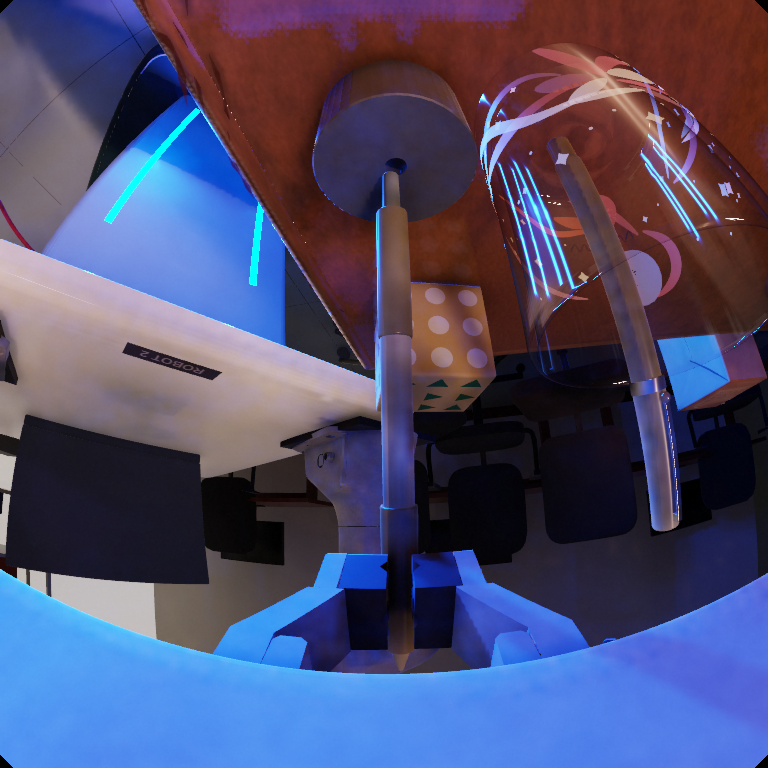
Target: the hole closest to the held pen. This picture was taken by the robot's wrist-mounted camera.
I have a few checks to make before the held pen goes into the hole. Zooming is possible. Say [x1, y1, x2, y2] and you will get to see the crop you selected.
[320, 130, 460, 270]
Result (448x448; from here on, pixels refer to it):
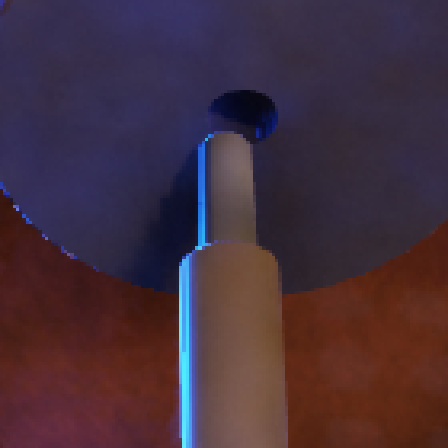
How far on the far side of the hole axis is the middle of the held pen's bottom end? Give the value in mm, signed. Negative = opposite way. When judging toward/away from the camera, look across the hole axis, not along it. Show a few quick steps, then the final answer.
Leading end at (225, 145), hole at (242, 117)
Gap along the axis ≈ 0.9 mm
Pushed straight in, it lands at (224, 140)
Its miss has a component of 21.2 px away from the camera
Scale that way ≈ 8.33 px/mm
Offset = 21.2 / 8.33 = 2.5 mm
Answer: 2.5
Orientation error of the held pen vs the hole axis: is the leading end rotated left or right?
right
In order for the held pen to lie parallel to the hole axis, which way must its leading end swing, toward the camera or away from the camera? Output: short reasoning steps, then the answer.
If it were straight, the held pen would be seen about 36° from end-on
It's seen about 51° from end-on
Its rear end leans 51 - 36 = 15° away from the camera, so its leading end points toward the camera
Answer: away
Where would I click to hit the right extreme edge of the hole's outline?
(278, 115)
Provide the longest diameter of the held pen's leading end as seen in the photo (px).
52 px
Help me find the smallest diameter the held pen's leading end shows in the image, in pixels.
31 px
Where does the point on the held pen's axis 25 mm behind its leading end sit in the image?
(232, 369)
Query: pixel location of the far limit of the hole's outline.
(244, 145)
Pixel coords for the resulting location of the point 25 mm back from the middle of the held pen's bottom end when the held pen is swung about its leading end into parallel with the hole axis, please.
(237, 322)
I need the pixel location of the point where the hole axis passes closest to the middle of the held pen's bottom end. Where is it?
(243, 122)
